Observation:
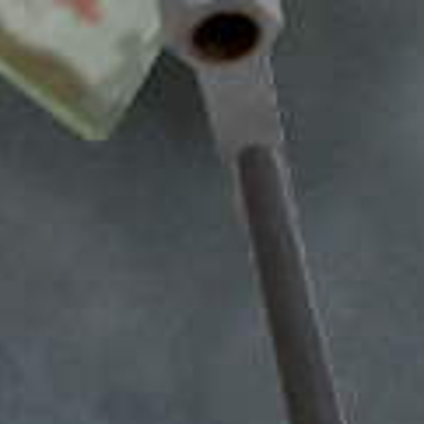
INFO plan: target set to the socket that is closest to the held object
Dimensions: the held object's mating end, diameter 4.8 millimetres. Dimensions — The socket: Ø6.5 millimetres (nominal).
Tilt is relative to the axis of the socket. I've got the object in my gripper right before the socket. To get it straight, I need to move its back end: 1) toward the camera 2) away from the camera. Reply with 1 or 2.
2
